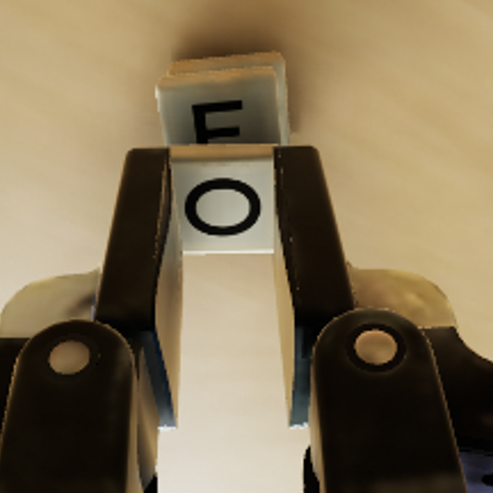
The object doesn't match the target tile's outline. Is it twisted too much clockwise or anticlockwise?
clockwise

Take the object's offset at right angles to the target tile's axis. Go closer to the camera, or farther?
Closer.

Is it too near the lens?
No

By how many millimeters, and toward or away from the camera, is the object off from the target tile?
8 mm away from the camera.
